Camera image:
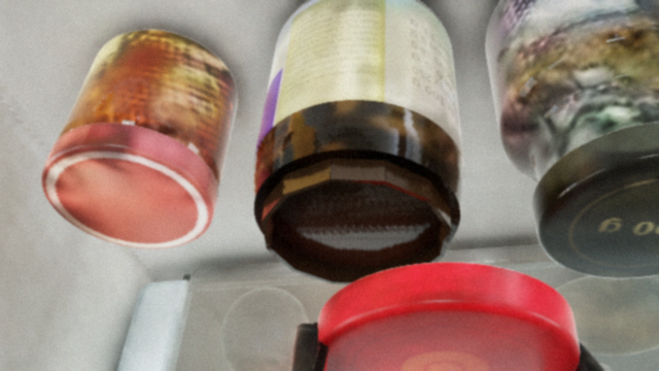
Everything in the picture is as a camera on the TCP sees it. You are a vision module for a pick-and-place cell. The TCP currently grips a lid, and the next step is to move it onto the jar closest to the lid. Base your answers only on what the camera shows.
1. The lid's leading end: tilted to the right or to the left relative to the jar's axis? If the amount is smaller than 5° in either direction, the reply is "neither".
neither
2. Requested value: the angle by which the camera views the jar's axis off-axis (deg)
56°
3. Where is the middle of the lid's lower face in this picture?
[441, 328]
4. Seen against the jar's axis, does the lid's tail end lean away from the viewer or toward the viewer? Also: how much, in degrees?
toward, 1°
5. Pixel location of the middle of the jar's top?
[355, 238]
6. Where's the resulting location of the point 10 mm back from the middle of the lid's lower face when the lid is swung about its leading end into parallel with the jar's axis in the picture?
[444, 366]
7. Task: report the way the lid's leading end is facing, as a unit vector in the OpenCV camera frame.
[0.06, -0.77, 0.64]
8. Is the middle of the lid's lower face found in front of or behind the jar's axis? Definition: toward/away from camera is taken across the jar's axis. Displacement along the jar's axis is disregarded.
in front
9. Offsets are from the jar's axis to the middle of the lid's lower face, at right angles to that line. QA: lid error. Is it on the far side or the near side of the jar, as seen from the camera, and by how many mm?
Near side, 6.3 mm
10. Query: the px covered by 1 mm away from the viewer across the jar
1.9
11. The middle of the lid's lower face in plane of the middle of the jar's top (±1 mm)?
no
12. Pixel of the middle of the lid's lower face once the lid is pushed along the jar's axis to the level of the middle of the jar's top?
[435, 226]
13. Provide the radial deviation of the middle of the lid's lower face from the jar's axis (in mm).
24.6 mm
